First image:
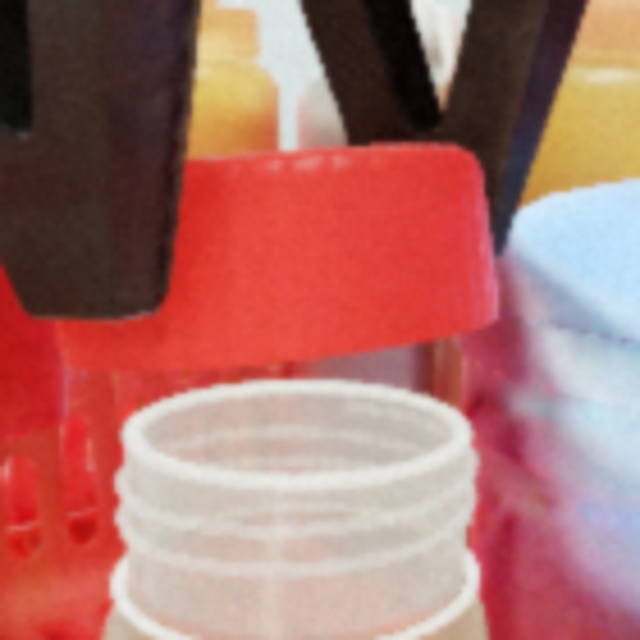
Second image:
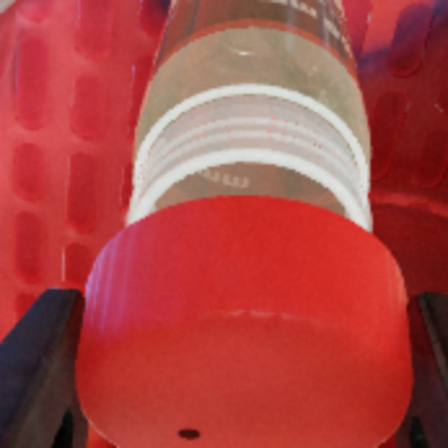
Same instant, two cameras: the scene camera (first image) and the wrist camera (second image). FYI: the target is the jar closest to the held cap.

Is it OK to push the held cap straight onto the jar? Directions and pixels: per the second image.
Not yet. Tilt the held cap's rear end 8.6° closer to the camera, pivoting on its leading end. Shift the held cap 2 mm closer to the camera. Then guide it straight on.
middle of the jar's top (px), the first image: (301, 420)
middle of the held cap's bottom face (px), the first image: (286, 335)
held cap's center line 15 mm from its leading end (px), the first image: (270, 185)
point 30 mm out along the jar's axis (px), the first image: (303, 116)
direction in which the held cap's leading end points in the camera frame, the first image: [0.09, 0.99, 0.10]
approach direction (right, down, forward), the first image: [-0.04, 0.98, 0.19]
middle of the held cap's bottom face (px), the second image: (246, 307)
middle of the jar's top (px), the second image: (248, 254)
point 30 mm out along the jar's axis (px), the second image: (241, 421)
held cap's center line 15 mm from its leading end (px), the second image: (243, 401)
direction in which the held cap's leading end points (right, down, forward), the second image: [0.03, -0.54, 0.84]
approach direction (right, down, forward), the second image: [0.04, -0.41, 0.91]
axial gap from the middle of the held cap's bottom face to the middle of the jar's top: 8 mm
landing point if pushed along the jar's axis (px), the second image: (247, 266)
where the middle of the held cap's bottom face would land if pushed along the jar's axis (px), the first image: (285, 415)

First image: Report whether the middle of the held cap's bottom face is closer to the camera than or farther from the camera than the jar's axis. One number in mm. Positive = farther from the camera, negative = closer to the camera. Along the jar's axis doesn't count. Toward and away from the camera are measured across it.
2

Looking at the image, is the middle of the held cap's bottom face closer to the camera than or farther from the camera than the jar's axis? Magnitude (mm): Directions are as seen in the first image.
farther, 2 mm
